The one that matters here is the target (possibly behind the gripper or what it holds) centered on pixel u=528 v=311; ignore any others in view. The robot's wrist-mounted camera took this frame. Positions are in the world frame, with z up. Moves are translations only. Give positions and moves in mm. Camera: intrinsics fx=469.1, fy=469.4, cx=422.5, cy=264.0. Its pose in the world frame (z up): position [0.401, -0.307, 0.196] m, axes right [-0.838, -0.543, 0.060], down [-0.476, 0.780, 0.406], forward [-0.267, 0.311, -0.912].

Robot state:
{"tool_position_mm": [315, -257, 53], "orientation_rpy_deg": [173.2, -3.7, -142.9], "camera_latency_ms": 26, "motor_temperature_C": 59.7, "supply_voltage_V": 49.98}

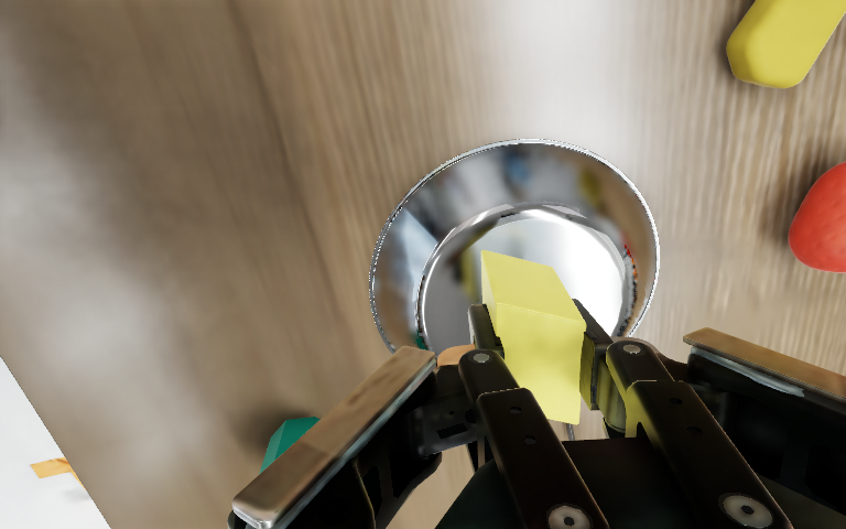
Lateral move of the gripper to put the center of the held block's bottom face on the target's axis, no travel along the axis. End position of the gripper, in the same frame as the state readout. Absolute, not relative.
[300, -252, 53]
